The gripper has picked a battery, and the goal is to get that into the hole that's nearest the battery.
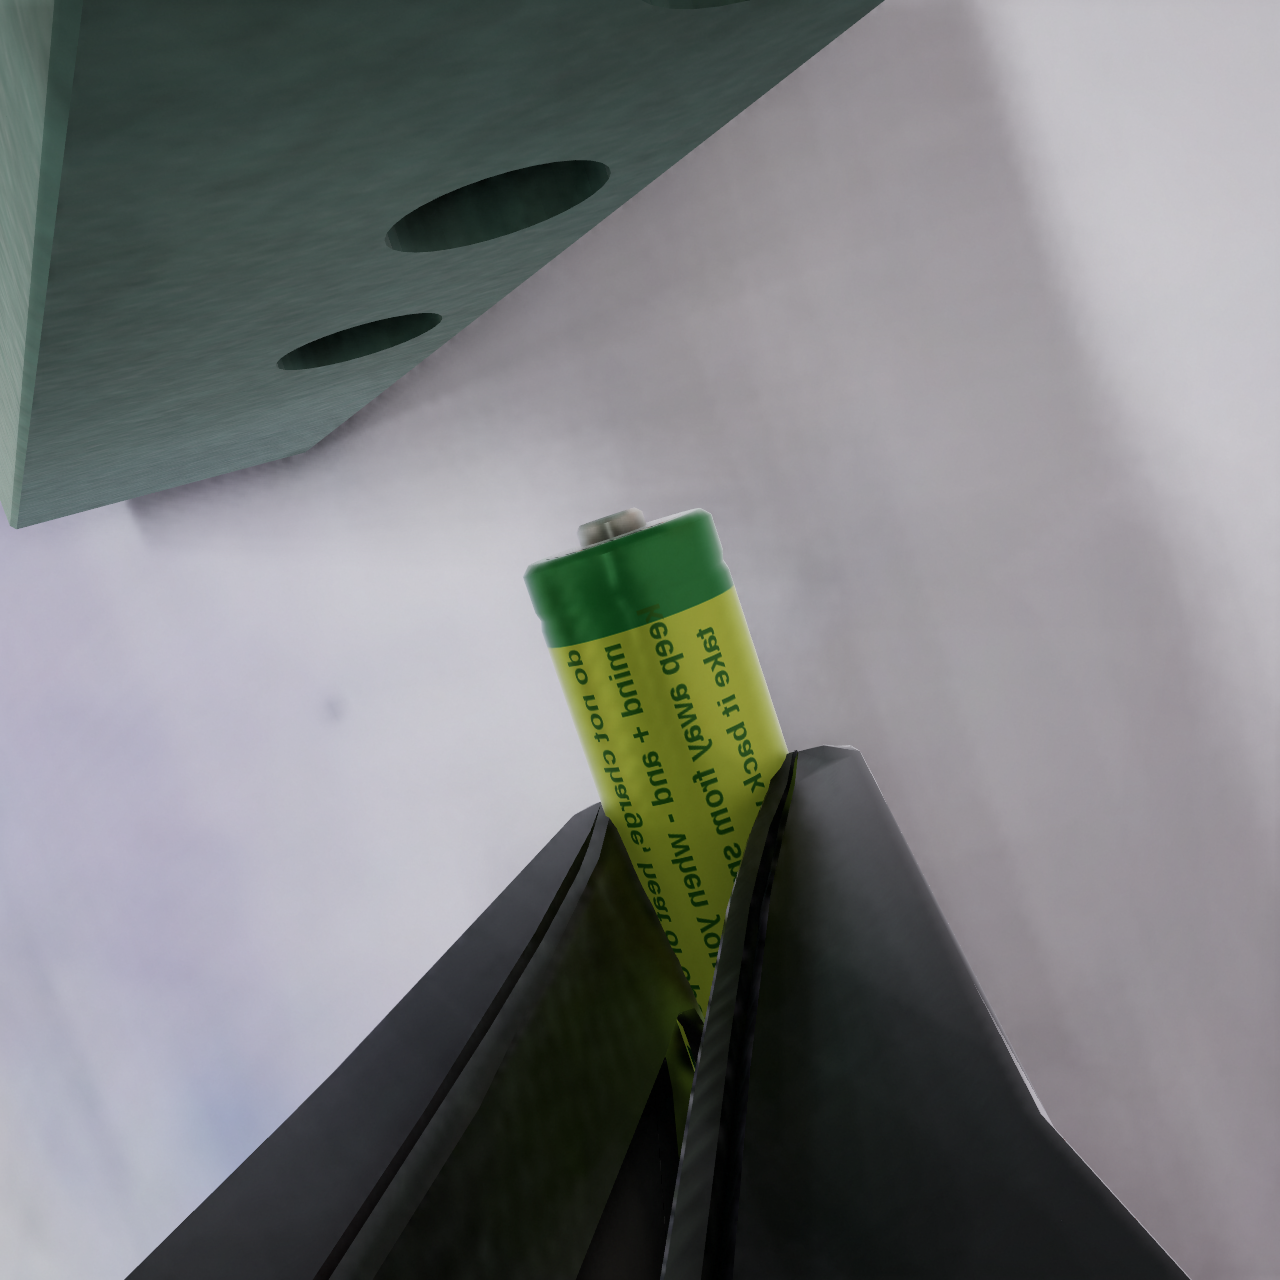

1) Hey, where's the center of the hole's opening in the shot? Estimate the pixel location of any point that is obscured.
[498, 209]
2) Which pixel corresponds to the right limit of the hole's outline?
[610, 172]
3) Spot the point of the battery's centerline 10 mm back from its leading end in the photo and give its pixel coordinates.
[667, 697]
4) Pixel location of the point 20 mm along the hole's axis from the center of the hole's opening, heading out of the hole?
[609, 553]
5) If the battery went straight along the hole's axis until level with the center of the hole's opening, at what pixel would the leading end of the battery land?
[496, 173]
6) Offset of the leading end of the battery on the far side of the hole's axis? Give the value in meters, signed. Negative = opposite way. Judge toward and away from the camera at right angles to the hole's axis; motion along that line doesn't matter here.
-0.0067
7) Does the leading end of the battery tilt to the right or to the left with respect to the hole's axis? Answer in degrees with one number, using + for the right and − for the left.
-0.6
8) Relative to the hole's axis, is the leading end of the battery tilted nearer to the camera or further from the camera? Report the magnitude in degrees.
Nearer, 0.3°
